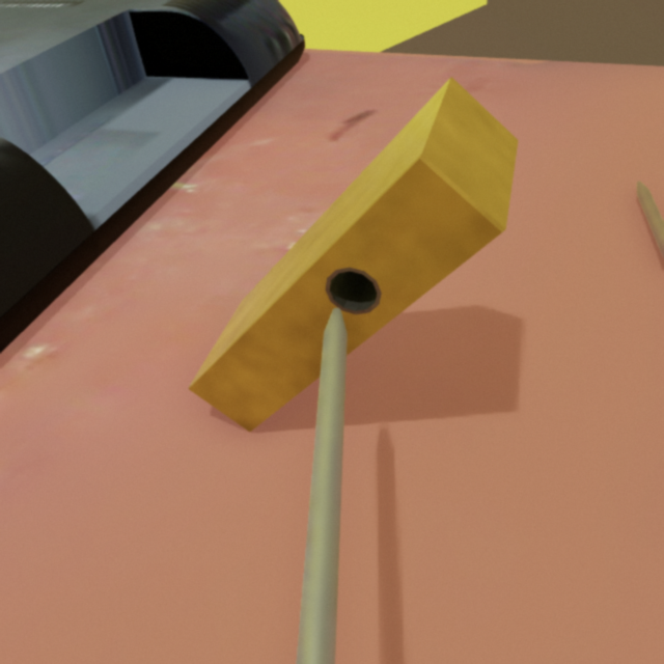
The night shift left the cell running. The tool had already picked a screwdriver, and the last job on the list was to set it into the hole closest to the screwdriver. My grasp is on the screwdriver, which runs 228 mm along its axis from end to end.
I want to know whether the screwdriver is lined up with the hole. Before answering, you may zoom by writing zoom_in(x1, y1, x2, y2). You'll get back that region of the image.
zoom_in(230, 220, 430, 420)
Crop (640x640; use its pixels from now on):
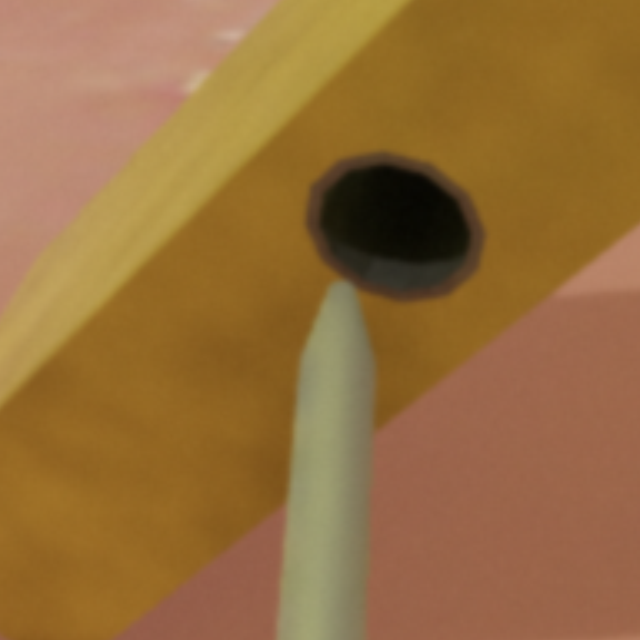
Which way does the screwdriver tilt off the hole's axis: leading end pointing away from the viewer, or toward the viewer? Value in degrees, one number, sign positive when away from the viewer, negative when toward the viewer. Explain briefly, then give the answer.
Leading end at (342, 291)
10 mm back along its center line: (335, 401)
If it were straight, that would be at (293, 405)
The difference has a component of 15.8 px toward the viewer
At about 13.35 px/mm, that's 15.8 / 13.35 = 1.2 mm
Its rear end leans asin(1.2 / 10) = 7° that way, so its leading end points away from the viewer
Answer: +7
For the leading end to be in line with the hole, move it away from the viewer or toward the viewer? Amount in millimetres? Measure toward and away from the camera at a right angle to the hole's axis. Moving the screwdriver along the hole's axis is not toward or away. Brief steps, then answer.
Leading end at (342, 291), hole at (394, 229)
Gap along the axis ≈ 5.6 mm
Pushed straight in, it lands at (367, 233)
Its miss has a component of 14.8 px away from the viewer
Scale that way ≈ 13.15 px/mm
Offset = 14.8 / 13.15 = 1.1 mm
Answer: toward, 1.1 mm
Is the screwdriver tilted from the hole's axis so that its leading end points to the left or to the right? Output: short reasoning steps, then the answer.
Leading end at (342, 291)
10 mm back along its center line: (335, 401)
If it were straight, that would be at (293, 405)
The difference has a component of 37.4 px to the right
At about 18.8 px/mm, that's 37.4 / 18.8 = 2.0 mm
Its rear end leans asin(2.0 / 10) = 12° that way, so its leading end points to the left
Answer: left
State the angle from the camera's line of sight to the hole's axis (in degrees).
39 degrees
